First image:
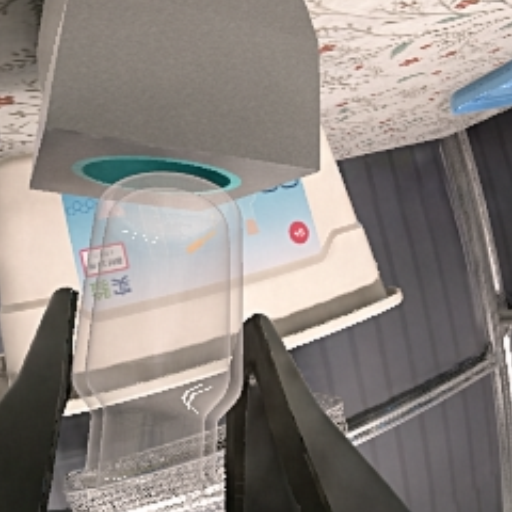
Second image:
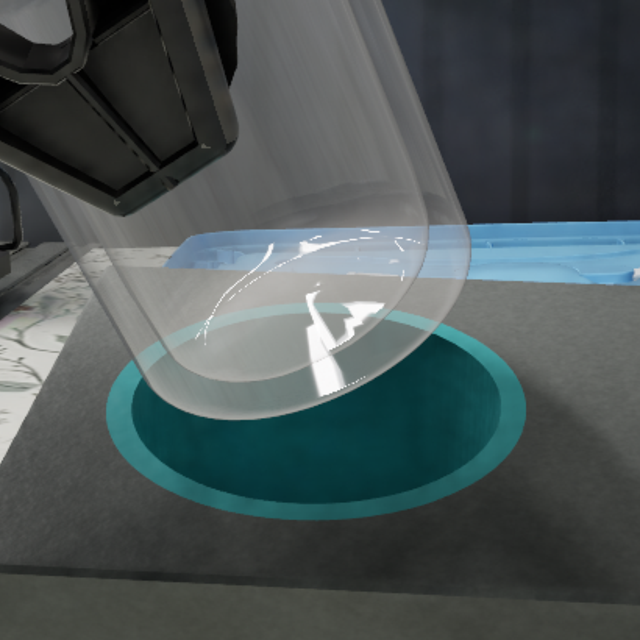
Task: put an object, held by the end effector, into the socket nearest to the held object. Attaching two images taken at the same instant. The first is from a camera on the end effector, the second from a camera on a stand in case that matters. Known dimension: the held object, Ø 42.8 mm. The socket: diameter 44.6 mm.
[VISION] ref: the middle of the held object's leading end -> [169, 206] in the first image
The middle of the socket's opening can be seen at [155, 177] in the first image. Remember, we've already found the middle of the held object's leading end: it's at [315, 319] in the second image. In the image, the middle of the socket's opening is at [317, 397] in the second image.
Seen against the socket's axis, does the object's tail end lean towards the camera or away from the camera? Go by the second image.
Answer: Towards
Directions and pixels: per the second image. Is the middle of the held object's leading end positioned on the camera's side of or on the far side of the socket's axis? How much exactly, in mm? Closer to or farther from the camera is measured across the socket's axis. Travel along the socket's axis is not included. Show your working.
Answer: The second image: leading end at [315, 319], socket at [317, 397]
The first image: leading end at [169, 206], socket at [155, 177]
Let g be the gap along the axis, d the offset away from the second image's camera, and s the offset to the right in the second image
s ≈ -0.2 mm
In the second image it looks 9.4 mm out along the axis: 0.86 g + 0.51 d = 9.4
In the first image it looks 4.7 mm across the axis (right is positive): 0.99 d - 0.16 s = 4.7
Solving: g = 8.1 mm, d = 4.7 mm
Final answer: Far side, 4.7 mm
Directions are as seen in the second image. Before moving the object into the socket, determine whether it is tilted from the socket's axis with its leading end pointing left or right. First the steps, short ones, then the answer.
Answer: Leading end at [315, 319]
20 mm back along its center line: [249, 182]
If it were straight, that would be at [314, 165]
The difference has a component of 64.9 px left
At about 8.77 px/mm, that's 64.9 / 8.77 = 7.4 mm
Its tail end leans asin(7.4 / 20) = 22° that way, so its leading end points right
Final answer: Right
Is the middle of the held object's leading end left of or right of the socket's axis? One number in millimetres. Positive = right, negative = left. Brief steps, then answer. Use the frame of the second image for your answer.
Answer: Leading end at [315, 319], socket at [317, 397]
Gap along the axis ≈ 8.1 mm
Pushed straight in, it lands at [315, 377]
Its miss has a component of 1.4 px left
Scale that way ≈ 8.15 px/mm
Offset = 1.4 / 8.15 = 0.2 mm
Final answer: -0.2
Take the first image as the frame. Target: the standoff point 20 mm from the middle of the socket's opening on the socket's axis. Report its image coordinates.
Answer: [150, 244]
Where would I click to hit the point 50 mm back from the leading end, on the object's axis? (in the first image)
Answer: [157, 373]
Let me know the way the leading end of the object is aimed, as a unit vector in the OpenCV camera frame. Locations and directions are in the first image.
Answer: [0.04, -0.79, 0.61]
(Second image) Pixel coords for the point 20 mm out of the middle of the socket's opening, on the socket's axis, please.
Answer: [316, 246]
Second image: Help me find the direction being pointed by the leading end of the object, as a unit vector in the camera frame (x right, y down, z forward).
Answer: [0.36, 0.78, 0.52]
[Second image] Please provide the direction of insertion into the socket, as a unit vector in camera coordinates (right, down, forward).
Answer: [-0.01, 0.88, 0.48]
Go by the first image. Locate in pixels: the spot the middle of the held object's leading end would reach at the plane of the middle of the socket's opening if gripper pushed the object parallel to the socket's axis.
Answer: [171, 179]
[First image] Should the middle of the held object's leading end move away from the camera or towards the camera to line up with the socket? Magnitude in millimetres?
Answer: Towards, 0.7 mm
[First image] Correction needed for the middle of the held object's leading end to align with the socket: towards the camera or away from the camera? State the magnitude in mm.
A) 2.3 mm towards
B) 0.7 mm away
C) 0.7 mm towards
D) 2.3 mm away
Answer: C
